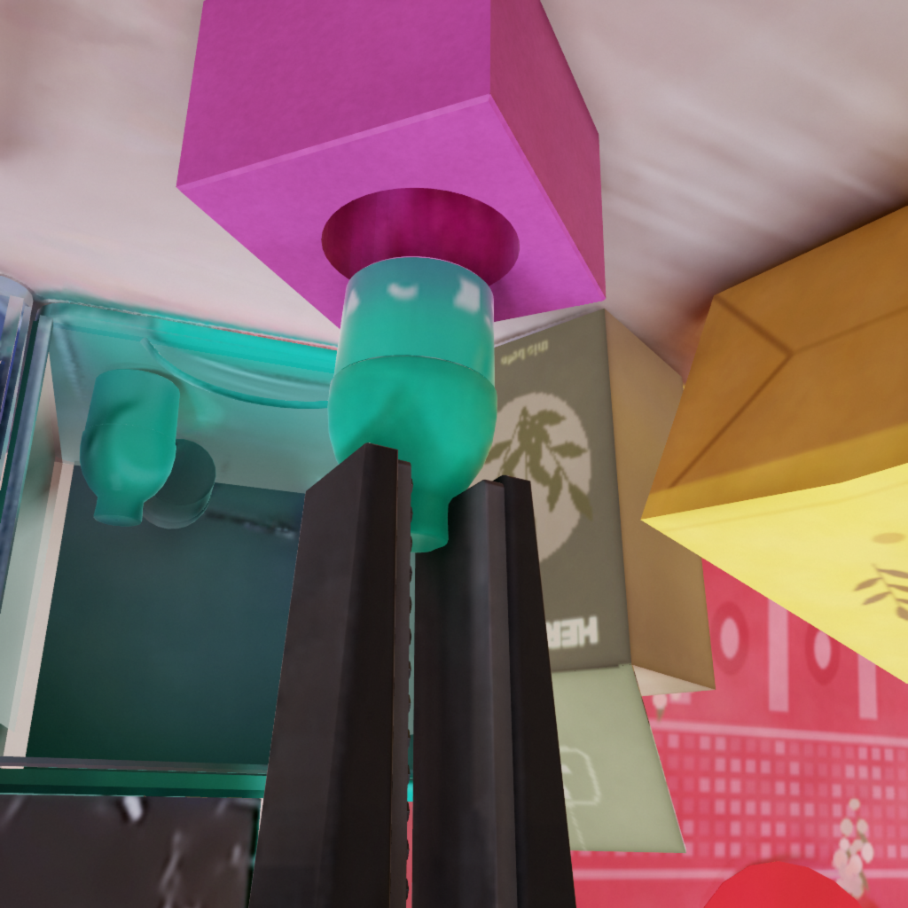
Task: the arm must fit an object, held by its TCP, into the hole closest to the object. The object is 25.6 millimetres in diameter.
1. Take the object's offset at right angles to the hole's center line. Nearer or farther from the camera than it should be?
farther

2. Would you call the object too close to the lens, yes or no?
No
